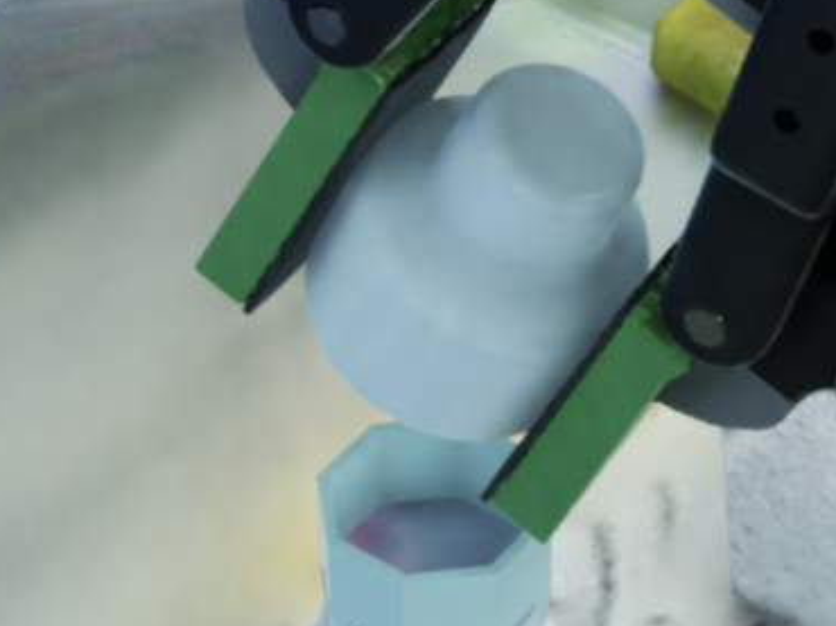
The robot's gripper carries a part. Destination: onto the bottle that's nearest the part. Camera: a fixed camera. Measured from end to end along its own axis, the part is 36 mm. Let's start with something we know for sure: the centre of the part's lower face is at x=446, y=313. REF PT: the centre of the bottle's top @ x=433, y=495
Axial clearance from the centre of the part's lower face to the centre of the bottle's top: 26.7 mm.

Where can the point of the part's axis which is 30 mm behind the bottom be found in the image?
x=541, y=164

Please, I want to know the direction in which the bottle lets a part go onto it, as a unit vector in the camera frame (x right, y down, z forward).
[0.06, 0.72, 0.69]

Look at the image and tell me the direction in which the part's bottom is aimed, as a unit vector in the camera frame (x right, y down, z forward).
[-0.25, 0.48, 0.84]

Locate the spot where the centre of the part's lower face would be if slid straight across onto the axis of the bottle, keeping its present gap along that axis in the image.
x=433, y=331

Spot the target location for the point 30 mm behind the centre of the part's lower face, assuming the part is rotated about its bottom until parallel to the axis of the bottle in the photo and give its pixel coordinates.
x=446, y=99

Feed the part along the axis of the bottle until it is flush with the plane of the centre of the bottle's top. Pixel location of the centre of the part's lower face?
x=445, y=476

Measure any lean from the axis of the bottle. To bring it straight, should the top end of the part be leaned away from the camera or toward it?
Lean it 16 degrees away from the camera.

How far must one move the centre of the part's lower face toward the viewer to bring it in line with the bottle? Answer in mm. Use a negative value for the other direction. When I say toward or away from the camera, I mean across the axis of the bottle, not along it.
+3

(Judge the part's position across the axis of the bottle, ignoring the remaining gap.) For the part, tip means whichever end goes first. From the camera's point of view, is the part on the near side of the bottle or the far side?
The far side.

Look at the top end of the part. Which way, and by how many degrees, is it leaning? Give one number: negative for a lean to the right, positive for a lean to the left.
-19°

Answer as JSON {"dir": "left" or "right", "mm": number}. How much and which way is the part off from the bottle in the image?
{"dir": "right", "mm": 1}
